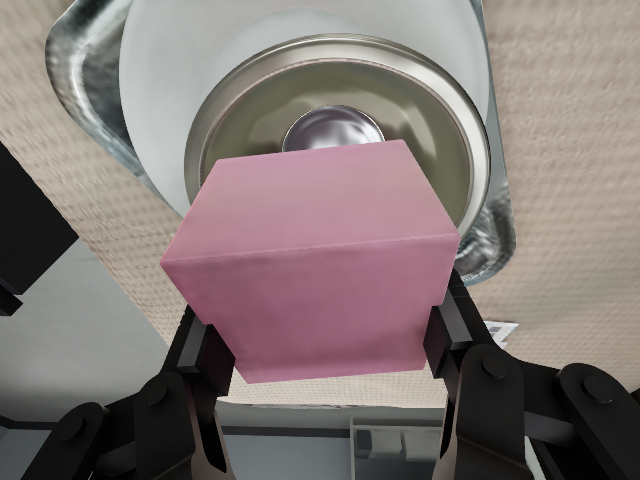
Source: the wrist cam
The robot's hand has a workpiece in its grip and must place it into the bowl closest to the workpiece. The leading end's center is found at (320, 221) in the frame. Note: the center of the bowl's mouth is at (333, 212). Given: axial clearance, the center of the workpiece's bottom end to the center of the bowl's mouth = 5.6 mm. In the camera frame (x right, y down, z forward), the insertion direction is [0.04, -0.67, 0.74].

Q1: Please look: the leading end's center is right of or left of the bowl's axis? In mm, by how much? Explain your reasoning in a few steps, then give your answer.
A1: Leading end at (320, 221), bowl at (333, 212)
Gap along the axis ≈ 5.6 mm
Pushed straight in, it lands at (320, 213)
Its miss has a component of 12.5 px left
Scale that way ≈ 2.11 px/mm
Offset = 12.5 / 2.11 = 5.9 mm
Answer: left, 5.9 mm
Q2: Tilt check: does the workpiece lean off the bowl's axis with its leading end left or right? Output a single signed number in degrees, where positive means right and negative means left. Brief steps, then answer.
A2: Leading end at (320, 221)
50 mm back along its center line: (322, 314)
If it were straight, that would be at (314, 315)
The difference has a component of 8.5 px right
At about 3.04 px/mm, that's 8.5 / 3.04 = 2.8 mm
Its back end leans asin(2.8 / 50) = 3° that way, so its leading end points left
Answer: -3
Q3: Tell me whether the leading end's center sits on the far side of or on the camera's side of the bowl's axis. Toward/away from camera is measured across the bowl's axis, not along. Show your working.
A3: Leading end at (320, 221), bowl at (333, 212)
Gap along the axis ≈ 5.6 mm
Pushed straight in, it lands at (320, 213)
Its miss has a component of 1.8 px away from the camera
Scale that way ≈ 1.7 px/mm
Offset = 1.8 / 1.7 = 1.1 mm
Answer: far side
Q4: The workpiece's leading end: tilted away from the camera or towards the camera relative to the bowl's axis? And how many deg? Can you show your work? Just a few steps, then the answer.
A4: If it were straight, the workpiece would be seen about 38° from end-on
It's seen about 38° from end-on
Its back end leans 38 - 38 = 0°
Answer: 0 degrees
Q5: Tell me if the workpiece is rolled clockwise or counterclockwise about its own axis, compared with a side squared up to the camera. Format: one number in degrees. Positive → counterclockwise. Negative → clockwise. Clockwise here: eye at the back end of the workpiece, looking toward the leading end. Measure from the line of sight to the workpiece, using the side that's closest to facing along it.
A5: +6
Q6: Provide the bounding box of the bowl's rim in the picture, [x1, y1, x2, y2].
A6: [199, 60, 474, 292]
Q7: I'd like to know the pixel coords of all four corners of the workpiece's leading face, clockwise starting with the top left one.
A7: (216, 158), (404, 133), (395, 266), (264, 279)
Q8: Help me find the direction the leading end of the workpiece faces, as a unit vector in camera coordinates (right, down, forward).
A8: [-0.02, -0.66, 0.75]
